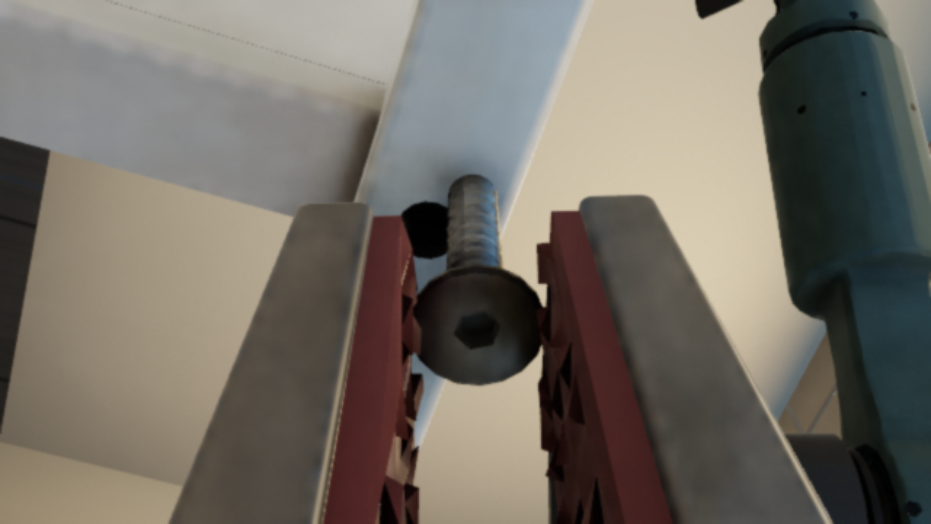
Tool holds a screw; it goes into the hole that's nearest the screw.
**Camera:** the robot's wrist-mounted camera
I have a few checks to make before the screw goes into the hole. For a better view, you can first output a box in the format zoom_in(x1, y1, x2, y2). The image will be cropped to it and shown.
zoom_in(350, 90, 650, 390)
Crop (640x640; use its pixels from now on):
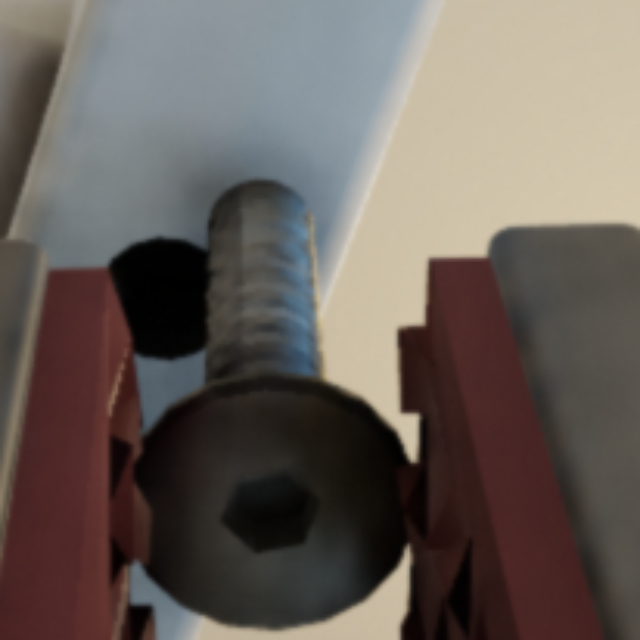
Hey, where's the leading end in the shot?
(260, 222)
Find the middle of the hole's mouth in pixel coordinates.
(164, 299)
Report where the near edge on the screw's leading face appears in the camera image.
(260, 173)
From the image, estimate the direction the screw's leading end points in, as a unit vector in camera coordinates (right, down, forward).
[-0.01, -0.45, 0.89]
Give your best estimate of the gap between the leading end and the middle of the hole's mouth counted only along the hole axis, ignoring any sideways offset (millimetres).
1.7 mm
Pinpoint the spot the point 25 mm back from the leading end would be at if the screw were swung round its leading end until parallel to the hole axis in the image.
(275, 504)
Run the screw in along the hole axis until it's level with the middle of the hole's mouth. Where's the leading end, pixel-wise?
(259, 208)
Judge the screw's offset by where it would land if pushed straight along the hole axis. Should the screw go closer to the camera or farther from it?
Farther
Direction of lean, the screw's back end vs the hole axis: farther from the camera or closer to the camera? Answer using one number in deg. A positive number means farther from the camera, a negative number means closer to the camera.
0
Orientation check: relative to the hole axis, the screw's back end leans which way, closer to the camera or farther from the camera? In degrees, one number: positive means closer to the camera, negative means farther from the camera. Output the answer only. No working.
0
